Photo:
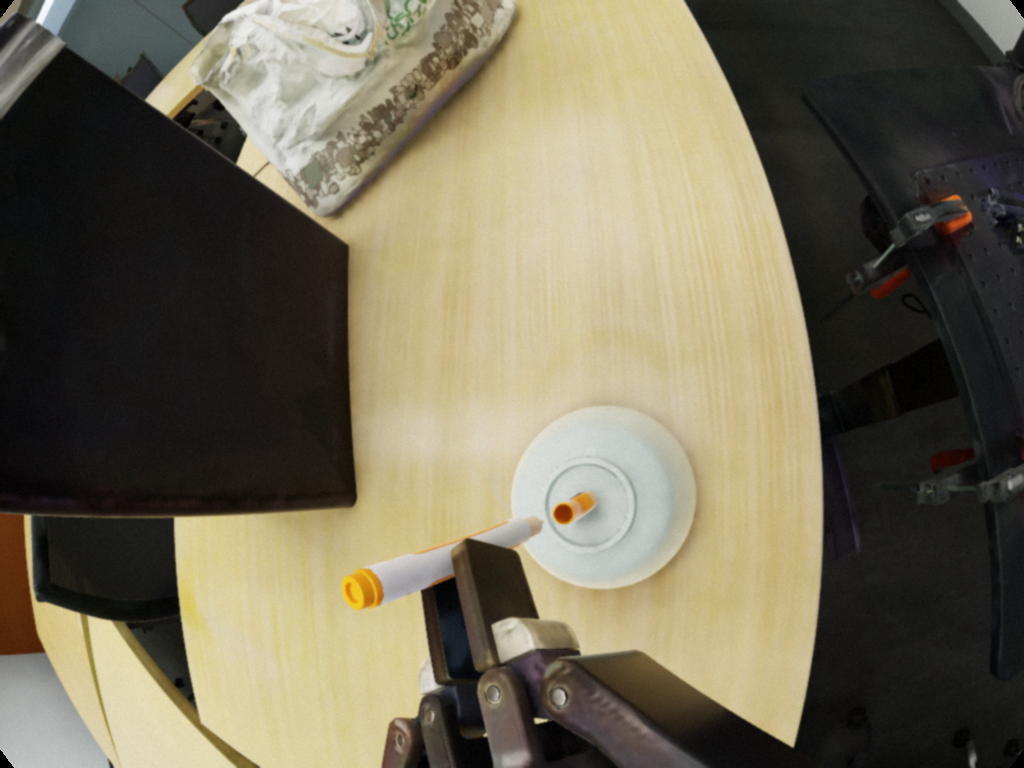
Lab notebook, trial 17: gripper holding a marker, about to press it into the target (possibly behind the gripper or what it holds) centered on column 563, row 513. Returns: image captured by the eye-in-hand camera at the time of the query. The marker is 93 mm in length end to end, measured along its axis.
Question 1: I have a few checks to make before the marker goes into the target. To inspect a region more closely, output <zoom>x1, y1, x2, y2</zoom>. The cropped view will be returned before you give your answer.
<zoom>490, 470, 600, 580</zoom>
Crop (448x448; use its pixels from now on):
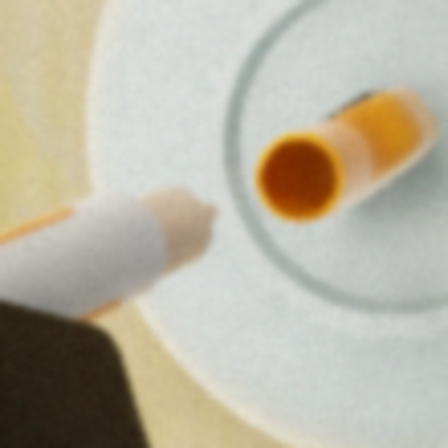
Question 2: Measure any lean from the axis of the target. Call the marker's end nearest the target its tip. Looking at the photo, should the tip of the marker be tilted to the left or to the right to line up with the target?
To the left.
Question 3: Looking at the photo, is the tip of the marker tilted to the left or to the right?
To the right.
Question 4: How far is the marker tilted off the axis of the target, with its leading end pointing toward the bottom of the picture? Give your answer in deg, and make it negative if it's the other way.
-6.5
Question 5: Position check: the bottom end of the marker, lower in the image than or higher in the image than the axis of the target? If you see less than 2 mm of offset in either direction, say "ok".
ok
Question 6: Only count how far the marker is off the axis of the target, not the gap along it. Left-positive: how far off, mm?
2.1 mm
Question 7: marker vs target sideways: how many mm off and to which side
2.1 mm, left
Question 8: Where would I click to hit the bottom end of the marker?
(212, 210)
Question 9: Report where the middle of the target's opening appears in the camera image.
(299, 177)
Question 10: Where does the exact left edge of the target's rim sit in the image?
(260, 177)
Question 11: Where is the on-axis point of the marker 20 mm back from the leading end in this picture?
(106, 257)
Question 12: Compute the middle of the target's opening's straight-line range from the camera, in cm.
20.2 cm
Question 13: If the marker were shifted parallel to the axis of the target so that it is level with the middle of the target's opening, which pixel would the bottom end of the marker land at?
(280, 183)
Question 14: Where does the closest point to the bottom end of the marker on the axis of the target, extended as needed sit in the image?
(233, 204)
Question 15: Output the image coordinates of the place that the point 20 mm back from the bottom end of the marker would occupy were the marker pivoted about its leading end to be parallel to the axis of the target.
(148, 234)
